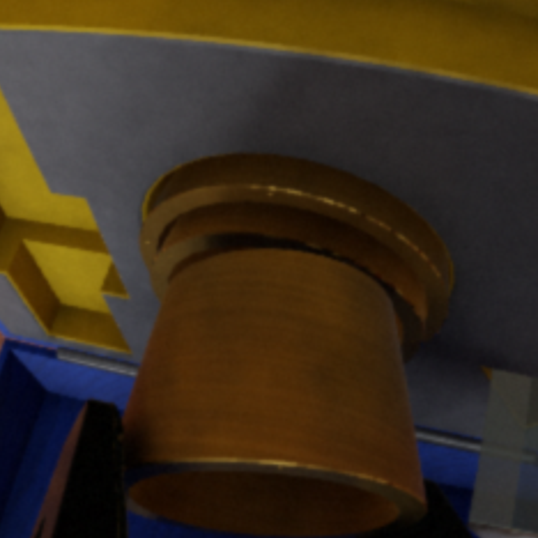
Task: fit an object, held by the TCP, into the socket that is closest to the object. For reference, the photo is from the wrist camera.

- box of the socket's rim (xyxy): [168, 246, 402, 369]
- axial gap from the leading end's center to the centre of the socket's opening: 9.2 mm

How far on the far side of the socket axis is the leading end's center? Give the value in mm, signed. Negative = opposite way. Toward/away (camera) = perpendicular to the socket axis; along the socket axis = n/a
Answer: -20.0

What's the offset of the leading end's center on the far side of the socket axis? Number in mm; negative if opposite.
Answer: -20.0
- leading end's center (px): [278, 310]
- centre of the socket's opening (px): [283, 316]
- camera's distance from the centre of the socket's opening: 13.1 cm

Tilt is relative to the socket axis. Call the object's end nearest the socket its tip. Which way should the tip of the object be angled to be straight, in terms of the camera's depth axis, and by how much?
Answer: Toward the camera, 2.6°

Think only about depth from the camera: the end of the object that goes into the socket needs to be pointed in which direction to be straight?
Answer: Toward the camera
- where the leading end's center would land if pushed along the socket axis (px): [292, 259]
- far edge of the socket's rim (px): [270, 360]
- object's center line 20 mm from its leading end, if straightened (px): [243, 434]
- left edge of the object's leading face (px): [163, 297]
